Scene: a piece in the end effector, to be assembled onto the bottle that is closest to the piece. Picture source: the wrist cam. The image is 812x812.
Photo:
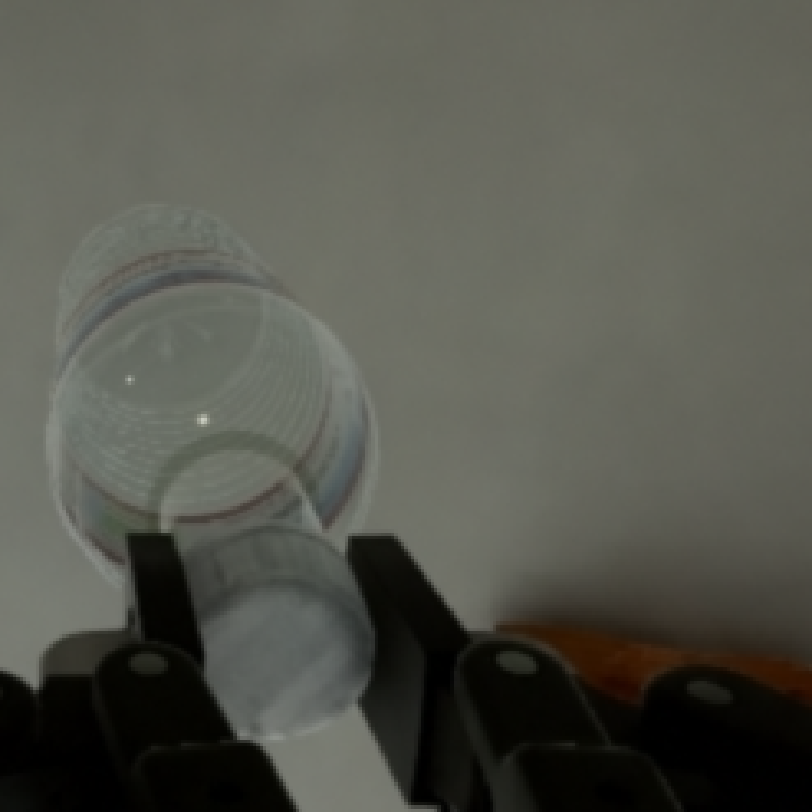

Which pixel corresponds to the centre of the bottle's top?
(234, 518)
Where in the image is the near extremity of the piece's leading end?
(231, 524)
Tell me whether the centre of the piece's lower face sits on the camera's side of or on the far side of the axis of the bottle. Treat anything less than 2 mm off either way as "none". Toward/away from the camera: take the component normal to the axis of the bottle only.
Far side
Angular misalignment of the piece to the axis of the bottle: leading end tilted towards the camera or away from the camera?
Towards
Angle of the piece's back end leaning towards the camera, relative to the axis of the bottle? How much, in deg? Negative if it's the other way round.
-8
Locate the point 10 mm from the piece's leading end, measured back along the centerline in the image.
(270, 643)
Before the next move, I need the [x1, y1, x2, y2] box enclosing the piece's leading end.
[163, 519, 355, 680]
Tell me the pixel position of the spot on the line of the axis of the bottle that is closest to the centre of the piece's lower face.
(256, 582)
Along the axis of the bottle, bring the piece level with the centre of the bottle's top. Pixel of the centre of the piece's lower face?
(236, 536)
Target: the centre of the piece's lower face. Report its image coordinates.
(259, 602)
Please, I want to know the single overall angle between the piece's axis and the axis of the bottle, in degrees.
8
